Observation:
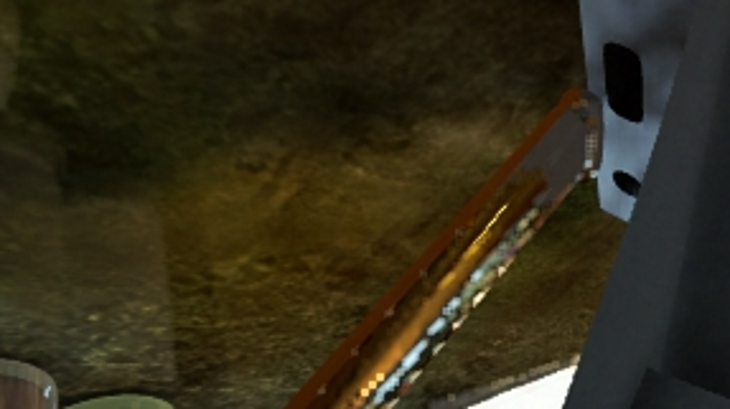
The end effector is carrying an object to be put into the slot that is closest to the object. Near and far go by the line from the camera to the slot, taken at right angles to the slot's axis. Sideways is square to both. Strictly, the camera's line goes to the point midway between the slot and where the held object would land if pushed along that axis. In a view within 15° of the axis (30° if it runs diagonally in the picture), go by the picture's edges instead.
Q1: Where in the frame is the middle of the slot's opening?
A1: (623, 84)
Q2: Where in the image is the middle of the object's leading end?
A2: (589, 124)
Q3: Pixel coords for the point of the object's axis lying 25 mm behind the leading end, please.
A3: (519, 206)
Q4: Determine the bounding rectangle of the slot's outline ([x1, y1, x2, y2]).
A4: [603, 41, 643, 122]
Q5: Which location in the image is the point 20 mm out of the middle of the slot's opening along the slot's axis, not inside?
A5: (565, 151)
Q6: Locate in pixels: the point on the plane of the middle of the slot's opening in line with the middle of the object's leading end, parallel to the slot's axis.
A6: (624, 84)
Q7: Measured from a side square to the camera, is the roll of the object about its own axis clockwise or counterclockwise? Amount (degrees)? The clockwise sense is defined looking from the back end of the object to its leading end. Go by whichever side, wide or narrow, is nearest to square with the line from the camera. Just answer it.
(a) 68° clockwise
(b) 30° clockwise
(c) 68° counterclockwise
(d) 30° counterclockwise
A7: d
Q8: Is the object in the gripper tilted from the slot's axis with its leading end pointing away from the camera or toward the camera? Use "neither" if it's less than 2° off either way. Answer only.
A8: Away
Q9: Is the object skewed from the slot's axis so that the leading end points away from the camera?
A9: Yes
